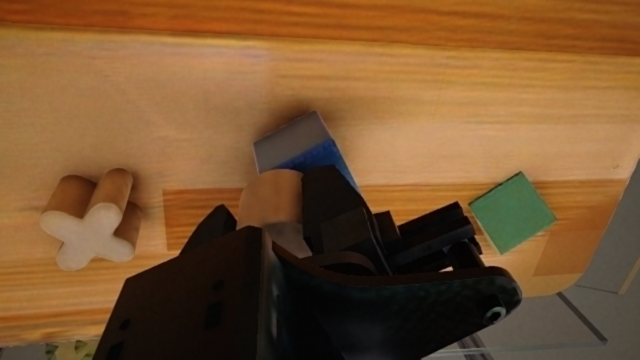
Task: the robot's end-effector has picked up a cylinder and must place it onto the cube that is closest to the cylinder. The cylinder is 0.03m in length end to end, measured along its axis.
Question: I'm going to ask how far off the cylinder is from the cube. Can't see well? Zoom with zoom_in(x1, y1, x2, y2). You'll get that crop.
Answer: zoom_in(130, 30, 460, 360)
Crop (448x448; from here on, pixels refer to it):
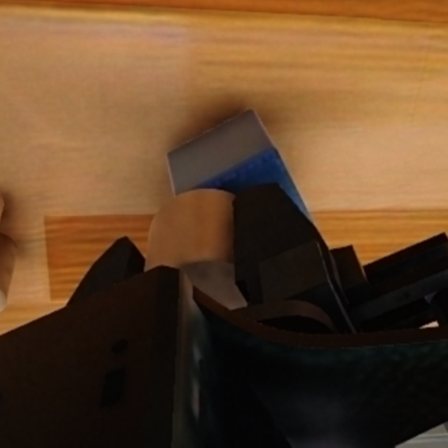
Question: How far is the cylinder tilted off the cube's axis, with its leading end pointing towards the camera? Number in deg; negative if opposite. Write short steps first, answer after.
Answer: If it were straight, the cylinder would be seen about 34° from end-on
It's seen about 33° from end-on
Its tail end leans 34 - 33 = 1° closer to the camera, so its leading end points farther from the camera
=> -1
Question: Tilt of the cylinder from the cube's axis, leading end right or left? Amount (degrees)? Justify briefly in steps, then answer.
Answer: Leading end at (206, 237)
20 mm back along its center line: (207, 286)
If it were straight, that would be at (218, 285)
The difference has a component of 10.4 px left
At about 4.43 px/mm, that's 10.4 / 4.43 = 2.3 mm
Its tail end leans asin(2.3 / 20) = 7° that way, so its leading end points right
=> 7 degrees right
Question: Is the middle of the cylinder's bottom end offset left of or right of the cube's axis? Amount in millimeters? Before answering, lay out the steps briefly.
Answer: Leading end at (206, 237), cube at (250, 220)
Gap along the axis ≈ 2.4 mm
Pushed straight on, it lands at (205, 232)
Its miss has a component of 46.5 px left
Scale that way ≈ 3.88 px/mm
Offset = 46.5 / 3.88 = 12.0 mm
=> 12.0 mm left
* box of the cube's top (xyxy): [172, 148, 322, 285]
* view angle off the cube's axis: 34 degrees
